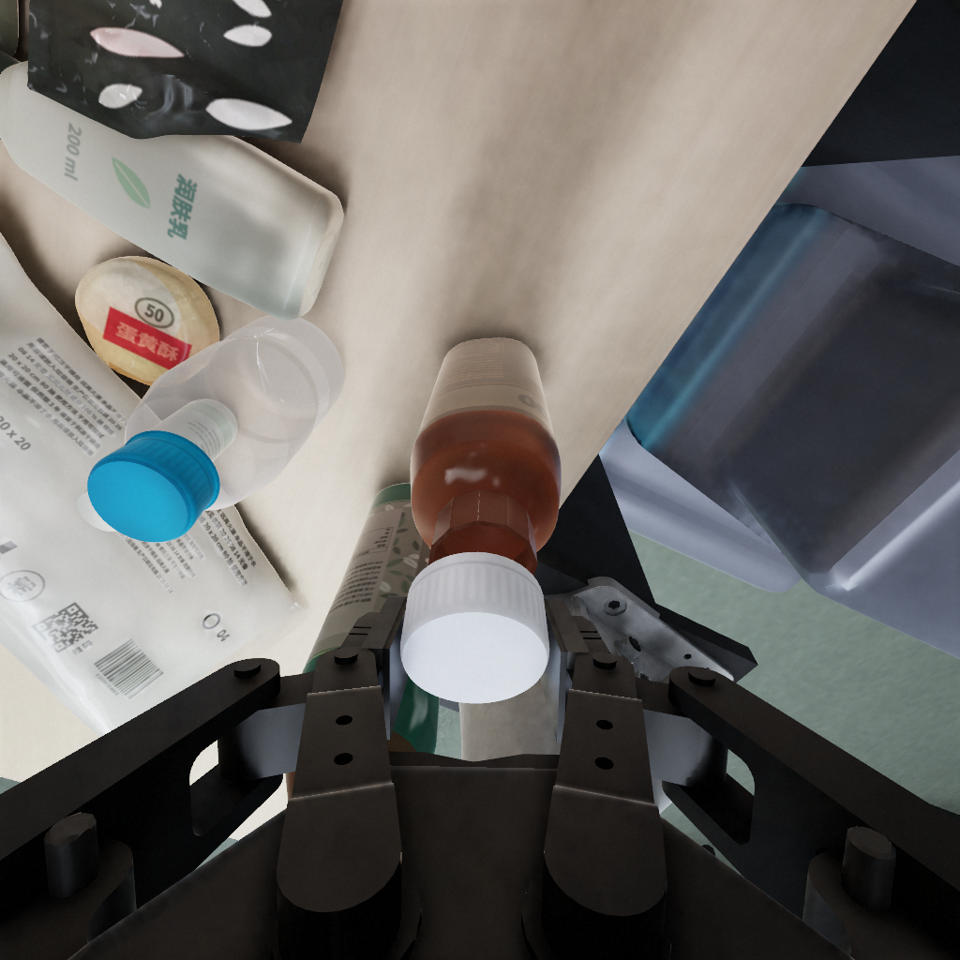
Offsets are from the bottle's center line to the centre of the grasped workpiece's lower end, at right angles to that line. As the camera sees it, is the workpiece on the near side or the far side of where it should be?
the far side
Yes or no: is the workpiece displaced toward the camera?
No
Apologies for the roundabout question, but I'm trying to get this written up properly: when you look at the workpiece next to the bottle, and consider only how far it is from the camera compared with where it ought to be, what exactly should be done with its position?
Move it closer to the camera
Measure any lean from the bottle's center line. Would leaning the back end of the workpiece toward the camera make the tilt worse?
No
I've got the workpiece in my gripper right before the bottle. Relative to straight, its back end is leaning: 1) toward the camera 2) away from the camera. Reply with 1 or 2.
2
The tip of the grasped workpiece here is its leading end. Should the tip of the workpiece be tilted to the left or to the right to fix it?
The tip should be tilted to the right.
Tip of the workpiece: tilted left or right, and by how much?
Left by 2°
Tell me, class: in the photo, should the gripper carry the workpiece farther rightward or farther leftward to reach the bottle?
It should carry it farther rightward.
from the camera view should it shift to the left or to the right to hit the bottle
to the right
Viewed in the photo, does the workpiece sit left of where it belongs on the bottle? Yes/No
Yes
